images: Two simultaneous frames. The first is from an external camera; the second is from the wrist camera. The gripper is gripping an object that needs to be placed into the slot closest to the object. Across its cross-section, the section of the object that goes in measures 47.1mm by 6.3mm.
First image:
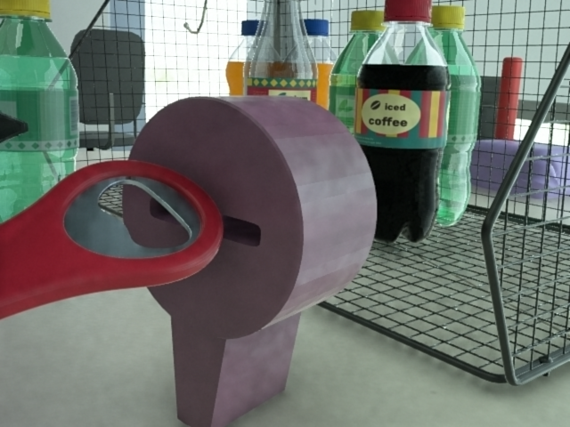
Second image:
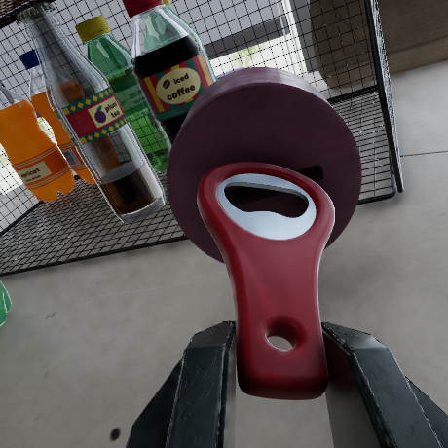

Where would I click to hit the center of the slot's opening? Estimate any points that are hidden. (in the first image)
x=201, y=220

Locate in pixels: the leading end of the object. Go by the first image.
x=201, y=192

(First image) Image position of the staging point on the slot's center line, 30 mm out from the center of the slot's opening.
x=127, y=236

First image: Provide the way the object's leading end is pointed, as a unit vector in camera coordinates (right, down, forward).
[0.63, -0.31, 0.71]

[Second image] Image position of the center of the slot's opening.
x=264, y=189

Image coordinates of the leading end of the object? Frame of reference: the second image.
x=263, y=167

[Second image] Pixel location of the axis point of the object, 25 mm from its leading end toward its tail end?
x=266, y=204

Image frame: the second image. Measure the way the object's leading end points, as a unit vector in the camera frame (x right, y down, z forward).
[-0.04, -0.69, 0.72]

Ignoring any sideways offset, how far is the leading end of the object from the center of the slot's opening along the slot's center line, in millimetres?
3.2 mm

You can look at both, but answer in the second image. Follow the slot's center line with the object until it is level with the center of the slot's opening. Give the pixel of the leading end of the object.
x=263, y=164

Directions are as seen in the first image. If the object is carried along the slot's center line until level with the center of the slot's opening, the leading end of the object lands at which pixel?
x=208, y=191

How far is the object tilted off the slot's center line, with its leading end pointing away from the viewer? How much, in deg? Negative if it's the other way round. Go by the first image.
-6

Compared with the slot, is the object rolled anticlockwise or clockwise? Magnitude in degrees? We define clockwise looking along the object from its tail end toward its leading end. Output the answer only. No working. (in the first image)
27° clockwise

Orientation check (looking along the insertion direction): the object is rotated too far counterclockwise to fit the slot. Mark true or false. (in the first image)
False

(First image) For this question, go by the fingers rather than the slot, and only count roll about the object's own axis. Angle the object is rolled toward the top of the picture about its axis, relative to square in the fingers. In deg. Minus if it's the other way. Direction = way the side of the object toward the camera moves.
-11

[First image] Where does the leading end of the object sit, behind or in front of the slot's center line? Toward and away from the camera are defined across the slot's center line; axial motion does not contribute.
In front

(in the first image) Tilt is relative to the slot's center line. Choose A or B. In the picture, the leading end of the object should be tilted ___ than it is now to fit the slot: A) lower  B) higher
A

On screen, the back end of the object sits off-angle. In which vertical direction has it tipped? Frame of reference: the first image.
Down

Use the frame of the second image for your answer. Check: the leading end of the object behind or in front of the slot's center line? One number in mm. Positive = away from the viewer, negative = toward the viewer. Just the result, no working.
-10.1

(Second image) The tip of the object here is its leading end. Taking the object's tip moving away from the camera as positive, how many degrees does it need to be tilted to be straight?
11°

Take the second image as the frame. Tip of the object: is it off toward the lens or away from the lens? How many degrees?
Toward the lens, 11°
